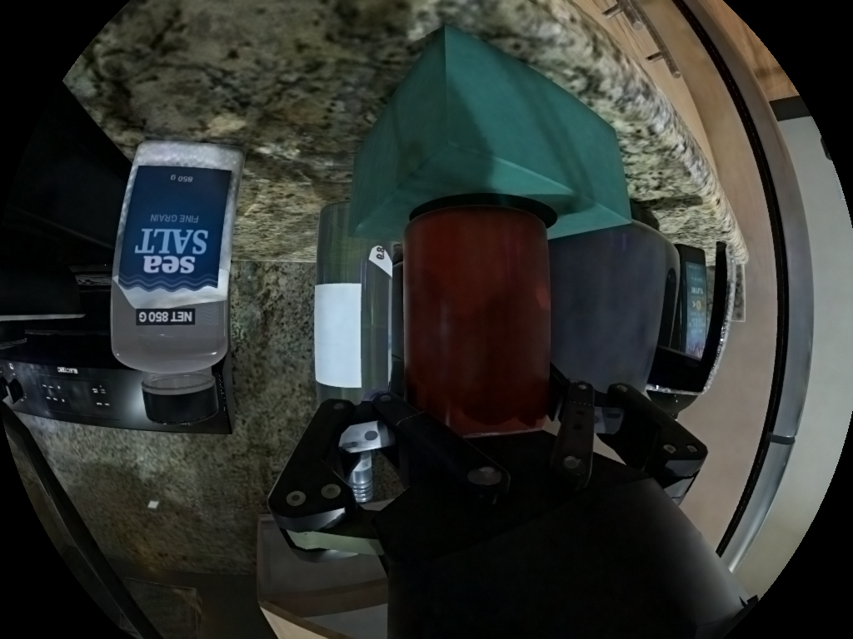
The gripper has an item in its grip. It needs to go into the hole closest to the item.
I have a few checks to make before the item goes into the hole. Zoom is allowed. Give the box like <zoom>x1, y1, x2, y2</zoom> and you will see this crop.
<zoom>270, 60, 670, 460</zoom>
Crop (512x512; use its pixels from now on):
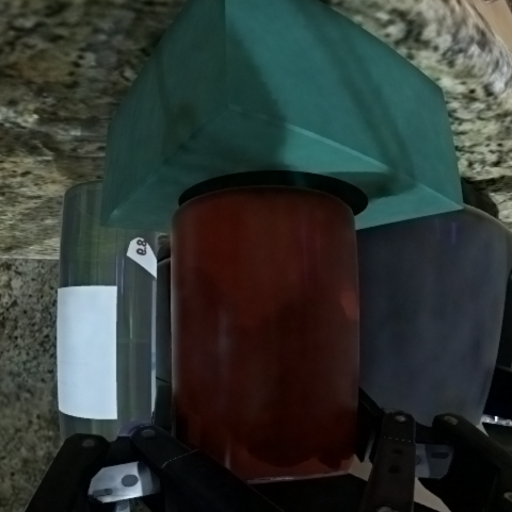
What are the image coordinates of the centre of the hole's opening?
(273, 206)
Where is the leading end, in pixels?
(262, 212)
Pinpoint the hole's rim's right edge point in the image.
(365, 208)
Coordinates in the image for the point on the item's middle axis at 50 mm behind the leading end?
(265, 339)
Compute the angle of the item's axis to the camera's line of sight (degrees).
74 degrees
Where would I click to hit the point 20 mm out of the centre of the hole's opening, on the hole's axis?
(274, 256)
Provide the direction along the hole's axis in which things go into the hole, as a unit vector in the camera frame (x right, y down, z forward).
[0.01, -1.00, -0.03]
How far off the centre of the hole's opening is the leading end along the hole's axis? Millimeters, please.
1 mm
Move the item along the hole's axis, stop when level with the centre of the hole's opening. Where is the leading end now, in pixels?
(262, 209)
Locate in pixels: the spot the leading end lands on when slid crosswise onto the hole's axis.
(273, 209)
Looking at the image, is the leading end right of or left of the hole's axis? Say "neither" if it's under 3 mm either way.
left
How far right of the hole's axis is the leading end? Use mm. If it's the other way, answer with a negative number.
-4
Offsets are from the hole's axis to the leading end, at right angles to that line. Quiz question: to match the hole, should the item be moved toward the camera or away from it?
Toward it
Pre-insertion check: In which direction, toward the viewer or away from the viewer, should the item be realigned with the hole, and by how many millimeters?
Toward the viewer, 4 mm
